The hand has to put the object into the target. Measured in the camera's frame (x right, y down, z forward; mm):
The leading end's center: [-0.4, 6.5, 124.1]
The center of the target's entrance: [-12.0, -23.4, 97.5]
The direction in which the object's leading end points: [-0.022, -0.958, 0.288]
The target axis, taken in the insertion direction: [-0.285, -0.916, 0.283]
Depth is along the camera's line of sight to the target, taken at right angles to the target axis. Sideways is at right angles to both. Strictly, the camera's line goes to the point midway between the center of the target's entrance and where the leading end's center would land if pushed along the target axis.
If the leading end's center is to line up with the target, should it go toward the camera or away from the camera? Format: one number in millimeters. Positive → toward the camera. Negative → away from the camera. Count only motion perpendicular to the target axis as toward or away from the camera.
34.6

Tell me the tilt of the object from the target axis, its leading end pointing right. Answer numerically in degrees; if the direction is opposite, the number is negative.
15

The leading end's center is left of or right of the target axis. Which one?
right
